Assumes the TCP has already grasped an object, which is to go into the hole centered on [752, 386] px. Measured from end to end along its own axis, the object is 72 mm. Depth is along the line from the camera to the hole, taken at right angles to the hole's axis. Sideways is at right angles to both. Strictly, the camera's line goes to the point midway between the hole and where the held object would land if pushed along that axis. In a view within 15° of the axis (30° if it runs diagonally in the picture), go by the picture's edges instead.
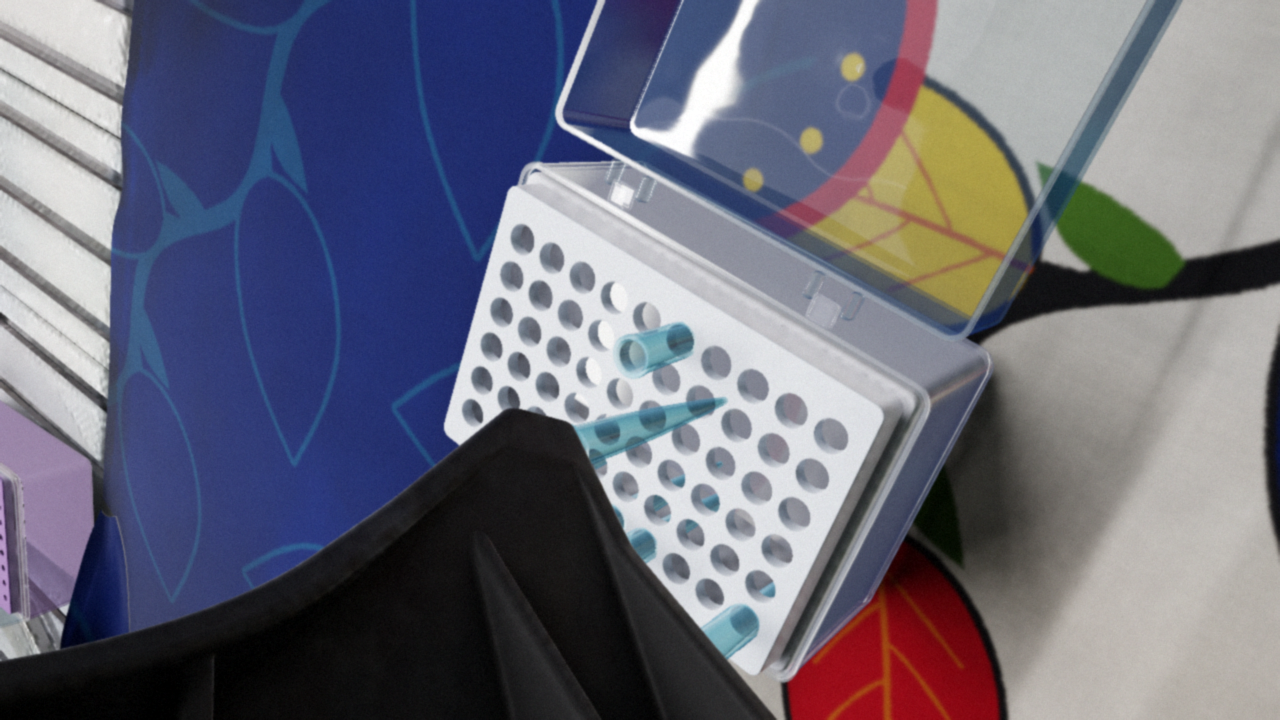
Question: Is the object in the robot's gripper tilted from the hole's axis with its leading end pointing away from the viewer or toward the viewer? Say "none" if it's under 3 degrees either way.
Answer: away
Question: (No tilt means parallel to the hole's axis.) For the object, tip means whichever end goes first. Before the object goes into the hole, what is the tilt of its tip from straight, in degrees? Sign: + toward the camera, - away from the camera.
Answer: -4°
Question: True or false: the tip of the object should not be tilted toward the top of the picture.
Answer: False
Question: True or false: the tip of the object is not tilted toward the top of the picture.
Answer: True
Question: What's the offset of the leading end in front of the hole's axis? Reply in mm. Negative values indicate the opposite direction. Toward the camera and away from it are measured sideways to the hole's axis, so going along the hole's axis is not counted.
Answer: 5.7
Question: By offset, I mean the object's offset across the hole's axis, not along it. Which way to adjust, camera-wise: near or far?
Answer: Far.
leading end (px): (724, 400)
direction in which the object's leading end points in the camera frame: [0.56, -0.12, 0.82]
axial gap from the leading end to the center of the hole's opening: 20.3 mm
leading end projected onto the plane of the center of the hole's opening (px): (773, 380)
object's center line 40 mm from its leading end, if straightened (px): (603, 450)
